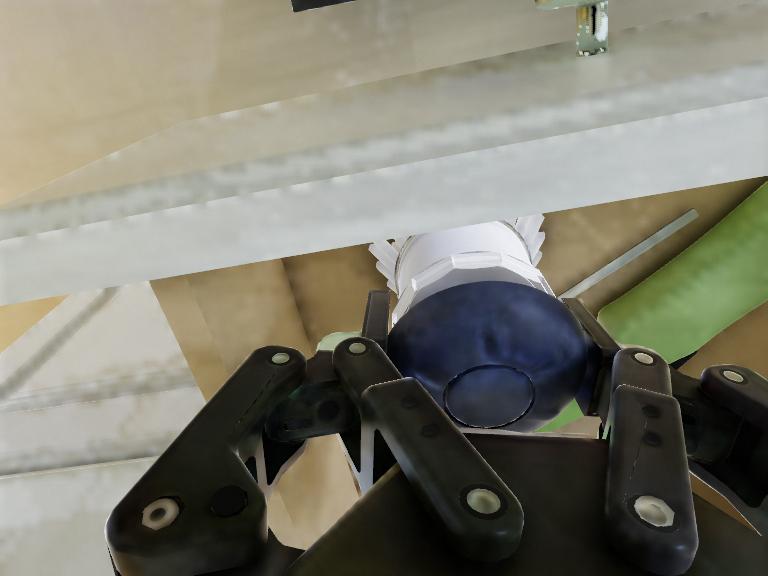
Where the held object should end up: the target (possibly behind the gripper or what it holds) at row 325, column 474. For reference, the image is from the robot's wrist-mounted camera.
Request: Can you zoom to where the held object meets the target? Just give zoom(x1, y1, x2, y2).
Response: zoom(310, 180, 630, 500)
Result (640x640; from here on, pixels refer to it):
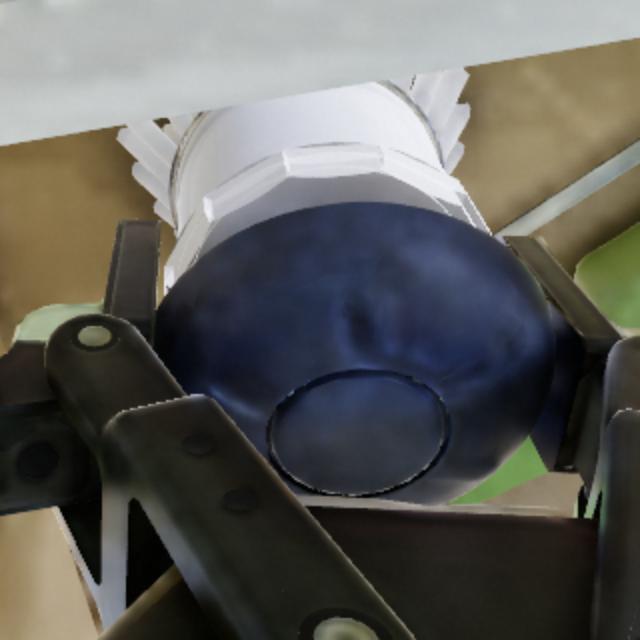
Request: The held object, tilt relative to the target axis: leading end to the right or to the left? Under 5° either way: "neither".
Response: neither
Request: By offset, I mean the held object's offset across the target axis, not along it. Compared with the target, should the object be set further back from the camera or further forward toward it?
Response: Further forward
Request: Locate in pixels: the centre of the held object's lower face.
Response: [343, 366]
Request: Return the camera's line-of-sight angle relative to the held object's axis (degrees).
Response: 44.1
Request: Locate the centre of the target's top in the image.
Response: [329, 291]
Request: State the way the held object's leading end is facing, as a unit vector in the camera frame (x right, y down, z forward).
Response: [0.02, -0.57, 0.82]
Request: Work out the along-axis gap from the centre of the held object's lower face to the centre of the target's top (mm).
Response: 15
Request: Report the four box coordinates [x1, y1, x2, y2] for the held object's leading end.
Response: [143, 200, 551, 499]
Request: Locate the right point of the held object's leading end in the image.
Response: [552, 327]
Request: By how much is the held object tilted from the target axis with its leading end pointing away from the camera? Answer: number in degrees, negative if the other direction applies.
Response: -6.4
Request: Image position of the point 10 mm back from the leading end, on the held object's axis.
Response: [353, 417]
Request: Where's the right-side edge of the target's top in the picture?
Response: [496, 255]
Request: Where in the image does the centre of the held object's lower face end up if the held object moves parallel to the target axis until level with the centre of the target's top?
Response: [330, 308]
